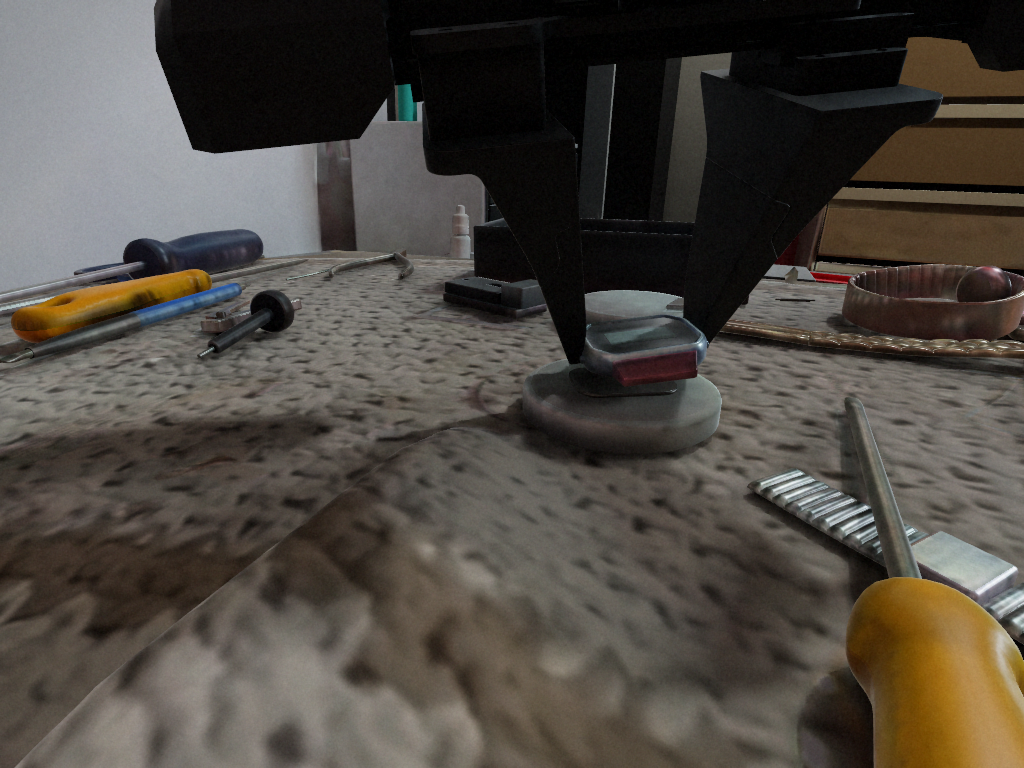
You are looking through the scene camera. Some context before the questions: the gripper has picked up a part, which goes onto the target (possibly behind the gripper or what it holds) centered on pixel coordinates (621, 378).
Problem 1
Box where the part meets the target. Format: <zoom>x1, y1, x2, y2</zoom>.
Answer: <zoom>480, 210, 760, 490</zoom>
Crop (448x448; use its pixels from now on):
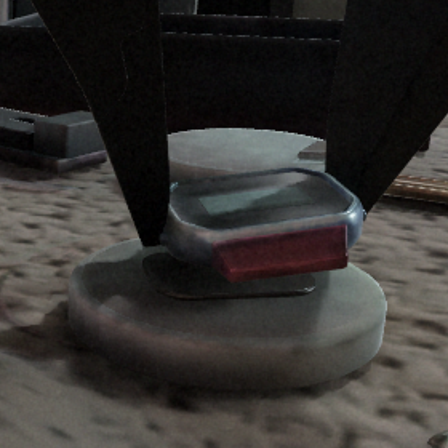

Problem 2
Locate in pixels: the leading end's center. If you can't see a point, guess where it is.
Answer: (254, 234)

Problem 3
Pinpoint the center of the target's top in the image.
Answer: (226, 270)

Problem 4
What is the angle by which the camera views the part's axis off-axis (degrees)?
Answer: 66

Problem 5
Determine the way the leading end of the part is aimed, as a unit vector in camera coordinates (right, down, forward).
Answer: [0.08, 0.90, 0.43]

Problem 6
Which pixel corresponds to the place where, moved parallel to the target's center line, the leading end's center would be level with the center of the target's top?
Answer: (252, 260)

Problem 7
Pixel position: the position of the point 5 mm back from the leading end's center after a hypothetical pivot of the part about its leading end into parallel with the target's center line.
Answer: (256, 208)

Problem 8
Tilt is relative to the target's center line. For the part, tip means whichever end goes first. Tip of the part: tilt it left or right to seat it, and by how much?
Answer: Left by 4°

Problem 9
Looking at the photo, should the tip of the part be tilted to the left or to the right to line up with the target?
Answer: To the left.

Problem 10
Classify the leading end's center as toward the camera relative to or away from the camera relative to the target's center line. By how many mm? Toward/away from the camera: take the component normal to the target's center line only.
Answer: 6 mm away

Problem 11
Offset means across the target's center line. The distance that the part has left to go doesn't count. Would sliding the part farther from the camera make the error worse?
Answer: Yes

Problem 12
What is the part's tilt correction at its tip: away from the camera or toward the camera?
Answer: The tip needs 6° toward the camera.

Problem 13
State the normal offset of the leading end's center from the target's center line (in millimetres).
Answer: 8
